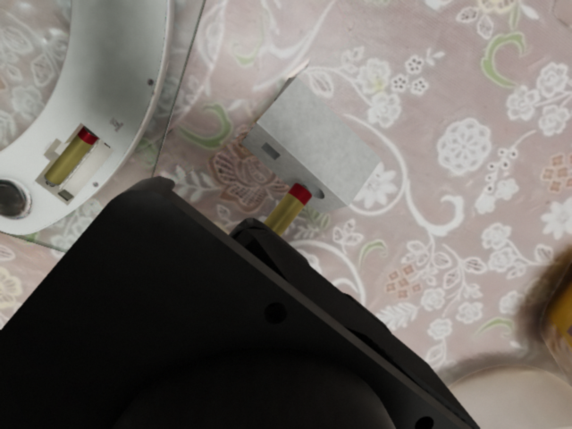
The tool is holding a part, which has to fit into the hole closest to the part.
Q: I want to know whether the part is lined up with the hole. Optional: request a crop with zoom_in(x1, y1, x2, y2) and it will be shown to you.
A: zoom_in(240, 140, 340, 240)
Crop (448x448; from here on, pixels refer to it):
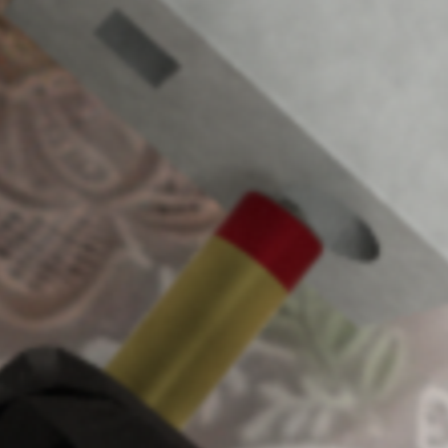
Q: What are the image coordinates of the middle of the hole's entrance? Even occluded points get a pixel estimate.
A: (329, 223)
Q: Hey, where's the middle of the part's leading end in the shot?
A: (295, 208)
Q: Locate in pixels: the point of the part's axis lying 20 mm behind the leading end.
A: (175, 357)
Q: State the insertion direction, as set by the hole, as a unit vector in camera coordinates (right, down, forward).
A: [0.58, -0.76, 0.30]
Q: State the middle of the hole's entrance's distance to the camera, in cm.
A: 17.4 cm
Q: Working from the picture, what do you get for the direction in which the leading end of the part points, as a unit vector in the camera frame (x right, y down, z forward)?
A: [0.62, -0.78, 0.11]
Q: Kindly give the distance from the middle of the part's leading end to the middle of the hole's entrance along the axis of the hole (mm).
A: 3 mm
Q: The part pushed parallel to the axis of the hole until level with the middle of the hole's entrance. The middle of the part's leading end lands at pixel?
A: (312, 186)
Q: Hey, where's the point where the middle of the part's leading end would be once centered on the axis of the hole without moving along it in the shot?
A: (313, 244)
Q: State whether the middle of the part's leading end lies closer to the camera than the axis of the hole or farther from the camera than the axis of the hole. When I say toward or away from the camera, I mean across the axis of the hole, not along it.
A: closer
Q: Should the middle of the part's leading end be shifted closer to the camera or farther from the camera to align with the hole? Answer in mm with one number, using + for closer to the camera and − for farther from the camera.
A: -5
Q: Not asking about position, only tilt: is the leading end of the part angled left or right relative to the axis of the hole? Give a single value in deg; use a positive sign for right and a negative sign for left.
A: 1
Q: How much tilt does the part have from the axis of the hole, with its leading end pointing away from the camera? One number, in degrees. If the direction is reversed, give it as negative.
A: -12
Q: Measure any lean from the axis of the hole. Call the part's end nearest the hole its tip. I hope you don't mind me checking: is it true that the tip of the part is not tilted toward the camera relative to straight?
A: No
